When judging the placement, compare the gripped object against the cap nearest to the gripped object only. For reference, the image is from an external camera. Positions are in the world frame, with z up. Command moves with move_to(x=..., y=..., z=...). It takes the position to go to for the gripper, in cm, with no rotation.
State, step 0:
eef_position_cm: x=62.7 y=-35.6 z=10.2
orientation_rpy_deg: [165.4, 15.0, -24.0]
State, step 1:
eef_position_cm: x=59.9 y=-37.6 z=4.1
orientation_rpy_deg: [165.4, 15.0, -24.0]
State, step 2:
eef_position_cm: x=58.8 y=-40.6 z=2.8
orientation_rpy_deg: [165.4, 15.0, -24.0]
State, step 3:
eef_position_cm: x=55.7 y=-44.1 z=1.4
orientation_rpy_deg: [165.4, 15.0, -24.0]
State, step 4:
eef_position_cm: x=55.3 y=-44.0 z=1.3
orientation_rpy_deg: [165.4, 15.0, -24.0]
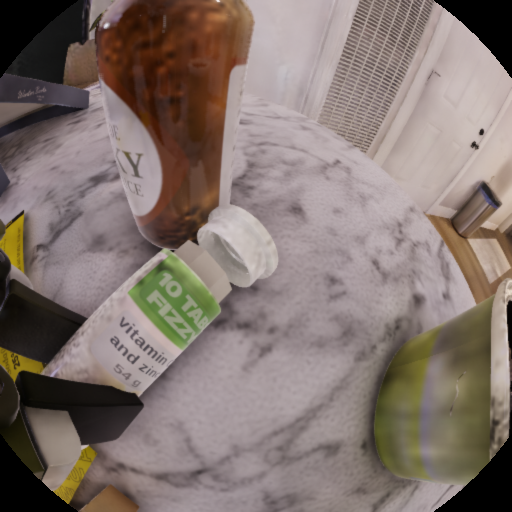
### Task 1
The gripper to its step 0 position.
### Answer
move_to(x=62.7, y=-35.6, z=10.2)

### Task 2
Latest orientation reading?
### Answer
[165.4, 15.0, -24.0]

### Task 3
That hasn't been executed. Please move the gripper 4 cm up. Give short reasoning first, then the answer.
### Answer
Now at x=55.3 y=-44.0 z=1.3
Move by x=0.0 y=0.0 z=4.0
x: 55.3 + 0.0 = 55.3
y: -44.0 + 0.0 = -44.0
z: 1.3 + 4.0 = 5.3
Answer: move_to(x=55.3, y=-44.0, z=5.3)
